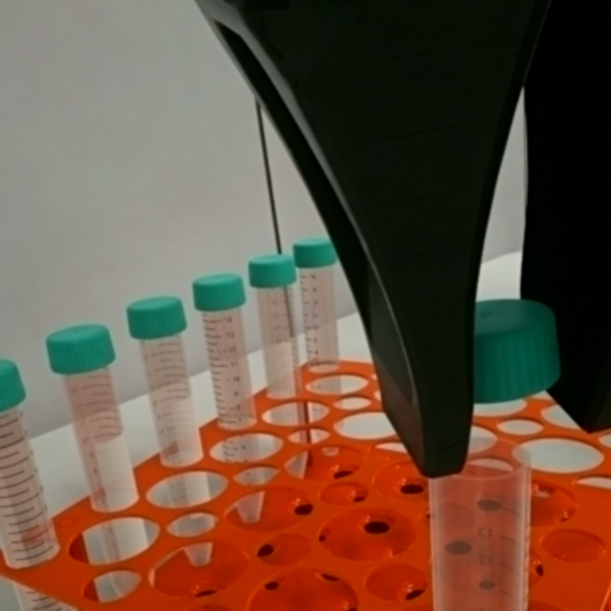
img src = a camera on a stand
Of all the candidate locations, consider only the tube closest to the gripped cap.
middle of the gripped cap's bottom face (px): (490, 378)
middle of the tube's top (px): (478, 456)
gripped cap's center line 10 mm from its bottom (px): (486, 320)
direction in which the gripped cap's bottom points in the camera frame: [0.20, 0.90, 0.38]
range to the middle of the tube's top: 12.6 cm
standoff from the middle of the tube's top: 13.5 mm
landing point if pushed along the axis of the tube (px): (490, 451)
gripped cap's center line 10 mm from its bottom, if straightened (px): (491, 319)

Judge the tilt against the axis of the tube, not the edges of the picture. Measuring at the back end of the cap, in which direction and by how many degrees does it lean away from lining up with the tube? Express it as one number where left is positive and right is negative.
+5°

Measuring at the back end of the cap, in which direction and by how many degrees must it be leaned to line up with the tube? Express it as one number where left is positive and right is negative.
-5°

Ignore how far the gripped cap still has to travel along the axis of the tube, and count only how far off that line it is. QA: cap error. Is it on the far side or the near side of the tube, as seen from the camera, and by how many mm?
Far side, 1.9 mm

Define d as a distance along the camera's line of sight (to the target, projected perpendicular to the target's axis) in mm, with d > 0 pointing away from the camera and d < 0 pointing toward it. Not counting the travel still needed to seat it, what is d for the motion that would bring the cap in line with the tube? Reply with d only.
-1.9
